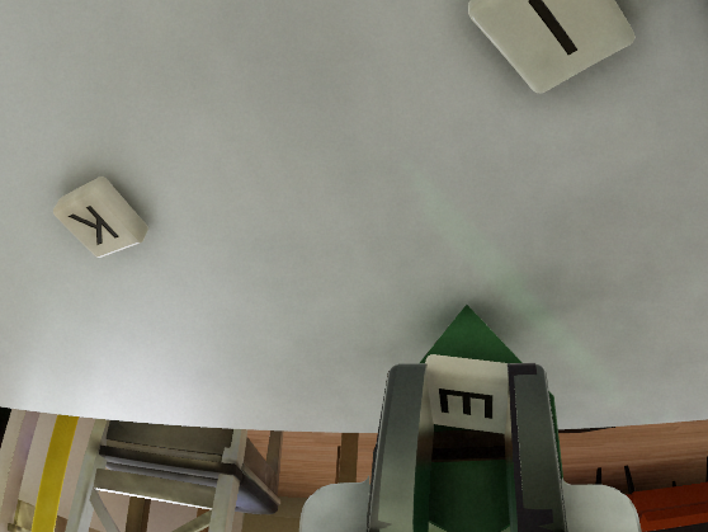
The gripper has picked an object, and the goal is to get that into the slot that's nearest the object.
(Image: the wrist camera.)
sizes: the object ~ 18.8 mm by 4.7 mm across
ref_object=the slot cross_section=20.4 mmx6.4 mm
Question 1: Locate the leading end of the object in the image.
x=472, y=422
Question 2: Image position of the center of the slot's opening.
x=472, y=445
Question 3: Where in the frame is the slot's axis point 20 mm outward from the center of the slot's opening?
x=470, y=412
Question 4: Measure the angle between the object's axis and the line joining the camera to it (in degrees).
35°
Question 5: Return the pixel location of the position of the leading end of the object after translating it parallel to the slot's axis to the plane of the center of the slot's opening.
x=472, y=426
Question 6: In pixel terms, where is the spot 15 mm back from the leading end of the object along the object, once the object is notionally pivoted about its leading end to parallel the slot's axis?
x=471, y=395
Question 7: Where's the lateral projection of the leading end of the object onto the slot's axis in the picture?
x=472, y=441
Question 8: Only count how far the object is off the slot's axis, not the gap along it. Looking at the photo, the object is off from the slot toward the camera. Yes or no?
No
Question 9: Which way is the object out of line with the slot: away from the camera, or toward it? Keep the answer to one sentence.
It is out of line away from the camera.
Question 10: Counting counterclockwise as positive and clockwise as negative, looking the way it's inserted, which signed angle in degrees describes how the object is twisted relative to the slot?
-12°
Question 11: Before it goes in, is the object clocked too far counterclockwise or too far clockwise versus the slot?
clockwise
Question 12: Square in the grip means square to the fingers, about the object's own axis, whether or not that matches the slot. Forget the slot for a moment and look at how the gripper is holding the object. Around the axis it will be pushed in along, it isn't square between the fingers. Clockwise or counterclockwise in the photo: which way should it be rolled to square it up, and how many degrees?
counterclockwise, 11 degrees
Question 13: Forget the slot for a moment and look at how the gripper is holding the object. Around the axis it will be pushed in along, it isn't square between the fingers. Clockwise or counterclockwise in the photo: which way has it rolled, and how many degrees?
clockwise, 11 degrees
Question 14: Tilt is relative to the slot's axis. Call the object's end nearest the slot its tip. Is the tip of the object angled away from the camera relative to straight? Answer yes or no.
no
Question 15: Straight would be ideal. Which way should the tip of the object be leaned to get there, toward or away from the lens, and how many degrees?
Away from the lens, 14°
